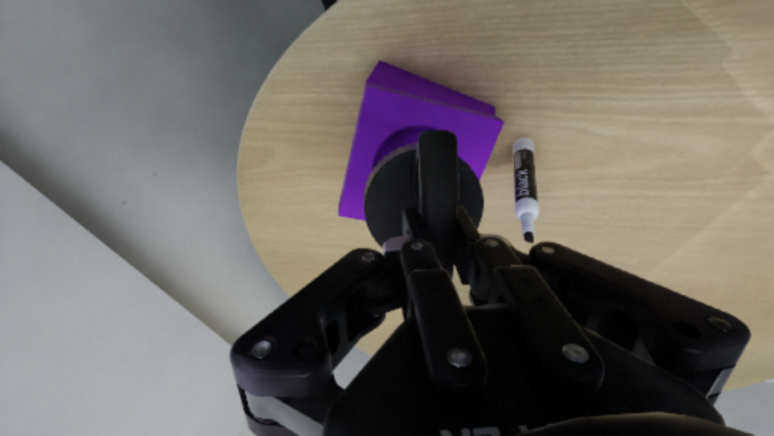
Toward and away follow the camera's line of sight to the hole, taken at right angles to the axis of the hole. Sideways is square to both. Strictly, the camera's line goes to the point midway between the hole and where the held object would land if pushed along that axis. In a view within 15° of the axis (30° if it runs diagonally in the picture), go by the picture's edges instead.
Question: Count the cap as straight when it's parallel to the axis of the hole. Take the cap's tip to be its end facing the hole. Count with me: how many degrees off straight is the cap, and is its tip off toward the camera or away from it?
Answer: 12 degrees, away from the camera.

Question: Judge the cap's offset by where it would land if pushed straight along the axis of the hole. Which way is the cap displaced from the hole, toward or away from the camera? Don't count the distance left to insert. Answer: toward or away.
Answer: toward

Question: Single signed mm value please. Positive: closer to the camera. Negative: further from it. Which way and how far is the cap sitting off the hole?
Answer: 14.5

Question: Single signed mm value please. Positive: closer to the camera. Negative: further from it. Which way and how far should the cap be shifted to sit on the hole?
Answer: -14.5

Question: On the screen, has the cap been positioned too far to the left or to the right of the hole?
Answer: It has been positioned too far to the left.

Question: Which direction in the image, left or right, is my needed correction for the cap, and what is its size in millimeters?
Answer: Right, 6.1 mm
